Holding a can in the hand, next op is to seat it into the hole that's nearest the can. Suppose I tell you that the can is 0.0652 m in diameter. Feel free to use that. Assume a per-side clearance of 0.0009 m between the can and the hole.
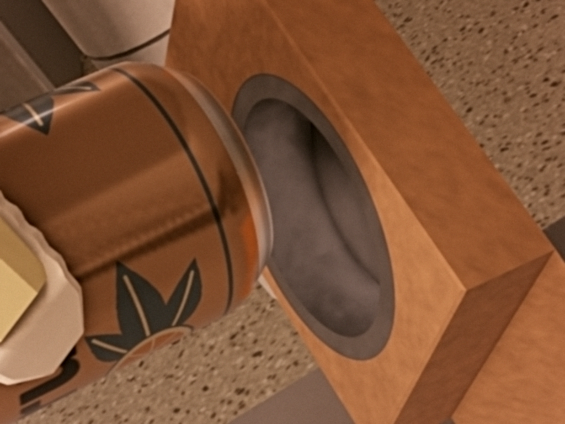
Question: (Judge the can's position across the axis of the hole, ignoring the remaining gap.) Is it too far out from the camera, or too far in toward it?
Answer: Too far in toward the camera, 22 mm.
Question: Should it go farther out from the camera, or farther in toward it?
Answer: Farther out from the camera, 22 mm.
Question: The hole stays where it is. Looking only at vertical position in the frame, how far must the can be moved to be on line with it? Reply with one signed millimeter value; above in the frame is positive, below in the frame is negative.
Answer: -20 mm
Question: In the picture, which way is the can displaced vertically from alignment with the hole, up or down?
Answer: Up
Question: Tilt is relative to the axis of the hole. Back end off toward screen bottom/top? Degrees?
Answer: Toward screen bottom, 3.0°
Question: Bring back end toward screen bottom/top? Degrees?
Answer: Toward screen top, 3.0°
